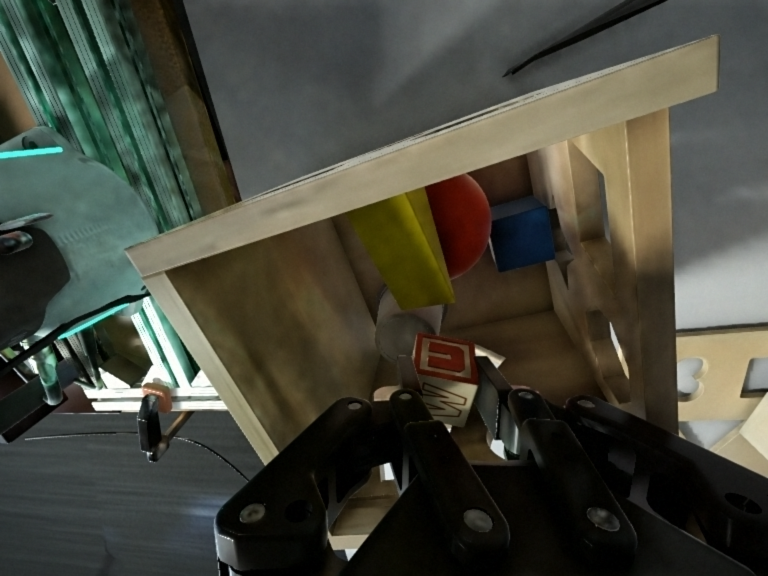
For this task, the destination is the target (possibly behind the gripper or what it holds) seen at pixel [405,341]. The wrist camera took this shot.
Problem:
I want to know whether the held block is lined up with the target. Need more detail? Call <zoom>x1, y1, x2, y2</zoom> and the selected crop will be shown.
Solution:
<zoom>320, 230, 580, 490</zoom>
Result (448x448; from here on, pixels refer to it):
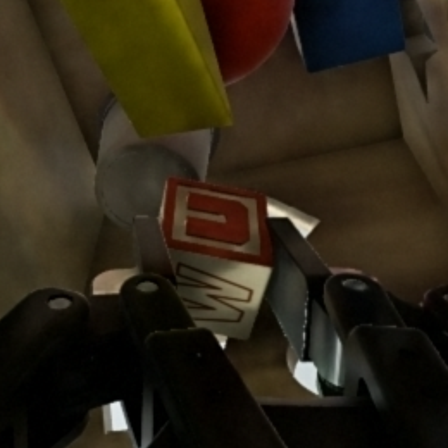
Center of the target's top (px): [147, 191]
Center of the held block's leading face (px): [207, 220]
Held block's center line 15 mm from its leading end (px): [206, 255]
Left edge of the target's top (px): [92, 186]
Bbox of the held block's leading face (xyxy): [153, 174, 267, 264]
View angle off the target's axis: 34°
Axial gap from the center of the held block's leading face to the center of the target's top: 15.6 mm
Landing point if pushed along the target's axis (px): [207, 192]
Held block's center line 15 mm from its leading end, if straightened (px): [207, 252]
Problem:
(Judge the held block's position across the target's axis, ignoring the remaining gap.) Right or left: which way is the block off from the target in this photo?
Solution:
It's off to the right.
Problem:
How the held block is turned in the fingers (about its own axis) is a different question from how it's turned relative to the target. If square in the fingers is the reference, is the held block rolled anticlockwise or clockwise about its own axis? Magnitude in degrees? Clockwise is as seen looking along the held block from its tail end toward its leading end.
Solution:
5° clockwise
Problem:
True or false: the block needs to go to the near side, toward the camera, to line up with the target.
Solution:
False
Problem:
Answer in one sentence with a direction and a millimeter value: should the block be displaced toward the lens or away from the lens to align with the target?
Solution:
It should be displaced 2.3 mm away from the lens.
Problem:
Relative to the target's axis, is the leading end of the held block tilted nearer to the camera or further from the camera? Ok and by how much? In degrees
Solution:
5° nearer
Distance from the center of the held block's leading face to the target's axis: 20.3 mm
